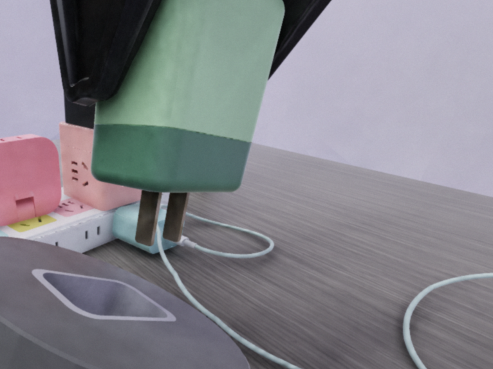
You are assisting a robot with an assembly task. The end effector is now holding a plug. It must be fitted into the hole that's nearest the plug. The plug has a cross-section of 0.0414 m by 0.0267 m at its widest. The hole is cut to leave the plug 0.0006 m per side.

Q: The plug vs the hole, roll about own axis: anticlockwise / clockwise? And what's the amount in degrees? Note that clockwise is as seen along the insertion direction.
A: anticlockwise, 3°
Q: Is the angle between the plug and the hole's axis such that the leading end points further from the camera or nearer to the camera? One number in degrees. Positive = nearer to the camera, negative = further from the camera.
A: -7
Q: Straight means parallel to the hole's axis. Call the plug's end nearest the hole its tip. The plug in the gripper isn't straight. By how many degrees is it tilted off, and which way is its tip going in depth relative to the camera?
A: 7°, tip away from the camera
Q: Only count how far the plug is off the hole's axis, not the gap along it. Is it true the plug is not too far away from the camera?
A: Yes
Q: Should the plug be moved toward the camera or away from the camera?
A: away from the camera
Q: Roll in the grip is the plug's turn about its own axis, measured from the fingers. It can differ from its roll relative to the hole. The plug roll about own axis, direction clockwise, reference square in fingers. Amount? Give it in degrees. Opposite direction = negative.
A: -1
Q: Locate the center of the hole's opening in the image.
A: (108, 295)
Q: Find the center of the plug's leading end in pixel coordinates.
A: (157, 242)
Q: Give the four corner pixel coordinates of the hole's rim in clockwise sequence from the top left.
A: (35, 270), (124, 283), (173, 318), (84, 314)
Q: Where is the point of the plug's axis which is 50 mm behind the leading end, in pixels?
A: (192, 40)
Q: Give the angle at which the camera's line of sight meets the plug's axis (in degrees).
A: 77°
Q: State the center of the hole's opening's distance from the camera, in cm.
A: 11.8 cm
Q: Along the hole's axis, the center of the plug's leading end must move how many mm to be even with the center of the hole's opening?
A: 23 mm
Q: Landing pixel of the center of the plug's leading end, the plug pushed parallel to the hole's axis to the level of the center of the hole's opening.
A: (126, 309)
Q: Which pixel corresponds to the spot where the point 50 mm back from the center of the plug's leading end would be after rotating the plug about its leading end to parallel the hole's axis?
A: (241, 60)
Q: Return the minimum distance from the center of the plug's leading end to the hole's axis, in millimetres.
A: 9 mm
